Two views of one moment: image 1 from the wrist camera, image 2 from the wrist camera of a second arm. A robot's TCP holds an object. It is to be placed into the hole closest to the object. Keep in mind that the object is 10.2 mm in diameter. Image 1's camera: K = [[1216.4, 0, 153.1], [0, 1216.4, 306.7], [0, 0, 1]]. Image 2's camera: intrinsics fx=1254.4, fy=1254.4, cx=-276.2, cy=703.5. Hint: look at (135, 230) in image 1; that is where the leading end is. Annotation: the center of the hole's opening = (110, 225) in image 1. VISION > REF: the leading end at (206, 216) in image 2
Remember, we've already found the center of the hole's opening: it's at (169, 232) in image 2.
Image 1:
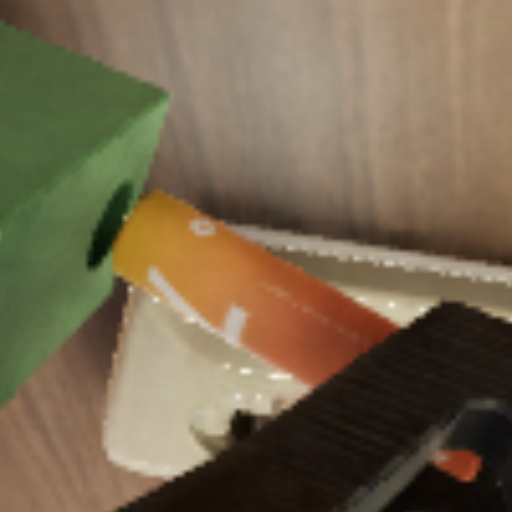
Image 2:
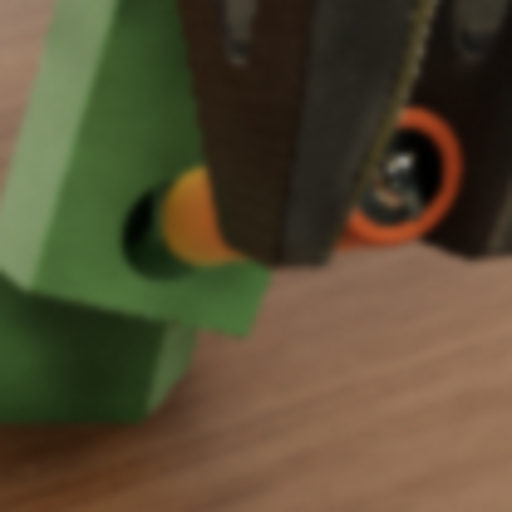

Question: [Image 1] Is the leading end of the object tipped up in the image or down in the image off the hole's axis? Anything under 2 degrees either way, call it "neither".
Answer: Up
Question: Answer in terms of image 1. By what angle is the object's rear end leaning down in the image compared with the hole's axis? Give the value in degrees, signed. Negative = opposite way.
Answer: +6
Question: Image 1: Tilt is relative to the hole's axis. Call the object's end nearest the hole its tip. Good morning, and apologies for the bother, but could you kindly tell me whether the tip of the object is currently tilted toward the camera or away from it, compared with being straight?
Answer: Away
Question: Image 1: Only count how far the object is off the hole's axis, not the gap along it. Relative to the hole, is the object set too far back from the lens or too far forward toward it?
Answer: Too far forward toward the lens, 3.3 mm.
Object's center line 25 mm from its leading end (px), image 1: (337, 347)
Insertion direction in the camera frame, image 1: [-0.90, -0.41, 0.17]
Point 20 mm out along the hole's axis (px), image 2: (230, 256)
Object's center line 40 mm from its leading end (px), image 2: (380, 181)
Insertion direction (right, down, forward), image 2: [0.01, -0.45, 0.89]
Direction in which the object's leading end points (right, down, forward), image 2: [0.01, -0.30, 0.95]
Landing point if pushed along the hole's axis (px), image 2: (195, 212)
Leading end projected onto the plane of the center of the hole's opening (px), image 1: (106, 217)
